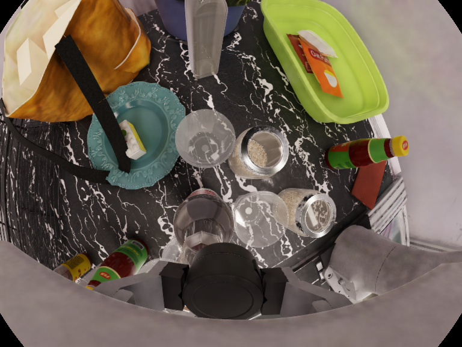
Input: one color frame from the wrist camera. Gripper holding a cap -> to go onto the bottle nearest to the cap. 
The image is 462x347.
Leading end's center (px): [224, 268]
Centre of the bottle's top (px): [203, 265]
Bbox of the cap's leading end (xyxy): [192, 241, 257, 290]
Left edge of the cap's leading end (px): [192, 268]
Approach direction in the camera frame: [-0.14, 0.04, 0.99]
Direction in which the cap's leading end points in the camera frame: [0.01, -0.19, 0.98]
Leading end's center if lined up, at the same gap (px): [203, 271]
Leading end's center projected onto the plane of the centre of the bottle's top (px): [223, 262]
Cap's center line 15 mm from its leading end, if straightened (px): [228, 283]
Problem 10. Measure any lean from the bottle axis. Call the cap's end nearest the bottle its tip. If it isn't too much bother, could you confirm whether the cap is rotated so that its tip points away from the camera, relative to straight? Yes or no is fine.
No
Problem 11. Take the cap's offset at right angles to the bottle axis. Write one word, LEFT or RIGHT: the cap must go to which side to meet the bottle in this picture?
LEFT
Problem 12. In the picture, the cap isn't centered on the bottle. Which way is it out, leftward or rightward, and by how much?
Rightward, 11 mm
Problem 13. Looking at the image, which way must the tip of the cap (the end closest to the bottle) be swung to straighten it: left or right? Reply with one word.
left
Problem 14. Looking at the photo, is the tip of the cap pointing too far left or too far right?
It's pointing too far right.
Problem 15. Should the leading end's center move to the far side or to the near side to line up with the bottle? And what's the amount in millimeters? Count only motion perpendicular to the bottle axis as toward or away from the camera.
0 mm
